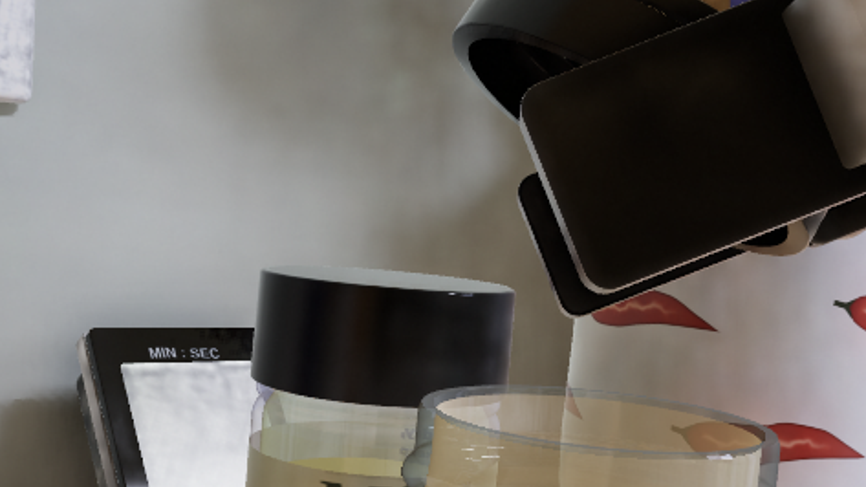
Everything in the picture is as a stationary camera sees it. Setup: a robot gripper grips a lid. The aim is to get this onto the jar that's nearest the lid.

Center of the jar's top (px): [597, 414]
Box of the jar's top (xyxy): [419, 383, 779, 455]
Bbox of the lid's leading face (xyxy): [450, 24, 807, 256]
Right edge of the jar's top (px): [781, 435]
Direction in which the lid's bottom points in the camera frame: [-0.53, 0.85, -0.06]
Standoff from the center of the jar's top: 33.3 mm
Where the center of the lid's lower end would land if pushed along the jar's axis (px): [595, 414]
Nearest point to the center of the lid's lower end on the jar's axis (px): [624, 148]

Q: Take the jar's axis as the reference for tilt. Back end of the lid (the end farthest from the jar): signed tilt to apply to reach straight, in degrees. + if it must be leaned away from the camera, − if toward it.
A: -12°

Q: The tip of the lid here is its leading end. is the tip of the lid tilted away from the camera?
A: no

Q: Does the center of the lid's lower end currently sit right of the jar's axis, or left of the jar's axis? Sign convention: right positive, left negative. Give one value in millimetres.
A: -0.2

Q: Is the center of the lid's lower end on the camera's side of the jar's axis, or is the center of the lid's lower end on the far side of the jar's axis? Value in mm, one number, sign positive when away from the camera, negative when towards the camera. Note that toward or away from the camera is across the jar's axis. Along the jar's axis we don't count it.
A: -0.1

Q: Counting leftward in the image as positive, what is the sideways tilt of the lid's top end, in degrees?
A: -25°

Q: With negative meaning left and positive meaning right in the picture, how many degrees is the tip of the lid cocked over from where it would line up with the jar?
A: -25°
